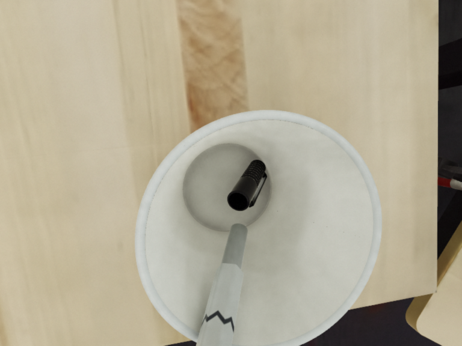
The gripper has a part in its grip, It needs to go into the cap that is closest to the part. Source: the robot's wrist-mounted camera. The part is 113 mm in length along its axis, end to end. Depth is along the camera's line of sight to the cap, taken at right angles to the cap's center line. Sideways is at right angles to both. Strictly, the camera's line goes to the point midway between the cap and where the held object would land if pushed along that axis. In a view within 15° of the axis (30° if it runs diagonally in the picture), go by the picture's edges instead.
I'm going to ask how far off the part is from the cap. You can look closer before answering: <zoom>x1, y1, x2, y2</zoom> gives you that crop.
<zoom>170, 170, 290, 290</zoom>
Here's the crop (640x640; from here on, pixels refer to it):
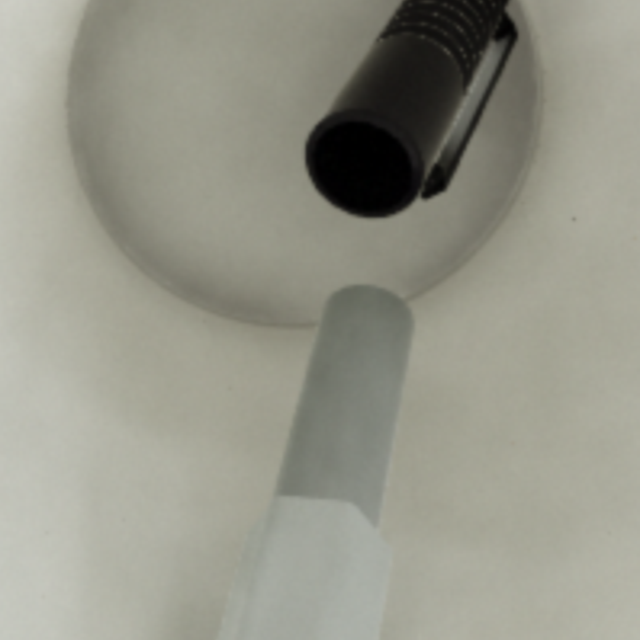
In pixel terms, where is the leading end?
[367, 322]
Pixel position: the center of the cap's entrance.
[362, 166]
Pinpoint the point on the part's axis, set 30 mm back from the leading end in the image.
[311, 578]
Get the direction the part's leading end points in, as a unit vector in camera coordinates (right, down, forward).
[0.17, -0.48, 0.86]
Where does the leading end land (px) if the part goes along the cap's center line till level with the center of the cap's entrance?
[403, 249]
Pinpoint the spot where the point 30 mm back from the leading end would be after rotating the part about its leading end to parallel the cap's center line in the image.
[256, 551]
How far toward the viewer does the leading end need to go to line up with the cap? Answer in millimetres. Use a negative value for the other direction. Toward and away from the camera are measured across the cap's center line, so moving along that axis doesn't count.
+6.6
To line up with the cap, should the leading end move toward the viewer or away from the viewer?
Toward
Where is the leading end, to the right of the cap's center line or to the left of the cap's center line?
Right
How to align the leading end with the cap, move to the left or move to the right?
Left
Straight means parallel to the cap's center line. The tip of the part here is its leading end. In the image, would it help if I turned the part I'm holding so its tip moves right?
Yes
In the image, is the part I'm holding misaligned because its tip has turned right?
No
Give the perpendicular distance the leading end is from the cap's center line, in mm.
9.9 mm
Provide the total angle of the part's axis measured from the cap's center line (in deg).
9°
